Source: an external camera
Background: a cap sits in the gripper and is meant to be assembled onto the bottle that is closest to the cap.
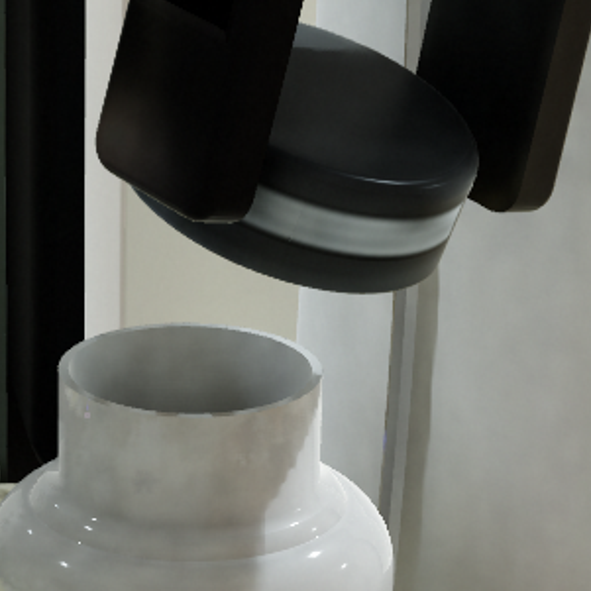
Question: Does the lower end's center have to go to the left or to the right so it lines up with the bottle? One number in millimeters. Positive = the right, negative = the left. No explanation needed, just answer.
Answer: -10.0
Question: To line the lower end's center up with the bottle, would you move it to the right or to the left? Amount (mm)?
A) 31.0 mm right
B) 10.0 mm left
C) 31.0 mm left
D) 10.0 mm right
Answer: B
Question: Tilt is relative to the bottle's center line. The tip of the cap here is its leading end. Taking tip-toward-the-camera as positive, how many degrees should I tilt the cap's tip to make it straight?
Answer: 9 degrees
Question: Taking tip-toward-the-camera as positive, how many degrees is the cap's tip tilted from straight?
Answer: -9 degrees
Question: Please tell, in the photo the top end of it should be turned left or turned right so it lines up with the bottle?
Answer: left
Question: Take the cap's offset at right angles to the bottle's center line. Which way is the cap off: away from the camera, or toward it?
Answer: toward
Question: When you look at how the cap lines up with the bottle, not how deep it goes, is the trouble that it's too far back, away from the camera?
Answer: No
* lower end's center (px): [278, 199]
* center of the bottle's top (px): [190, 368]
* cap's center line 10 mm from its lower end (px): [307, 126]
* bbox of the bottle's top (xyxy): [59, 323, 321, 417]
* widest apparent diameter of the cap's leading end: 346 px
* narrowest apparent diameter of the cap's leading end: 151 px
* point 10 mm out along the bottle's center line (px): [191, 289]
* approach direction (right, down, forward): [0.00, 0.93, 0.37]
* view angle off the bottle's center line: 69 degrees
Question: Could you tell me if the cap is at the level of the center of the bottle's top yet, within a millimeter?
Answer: no
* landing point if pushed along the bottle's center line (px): [273, 379]
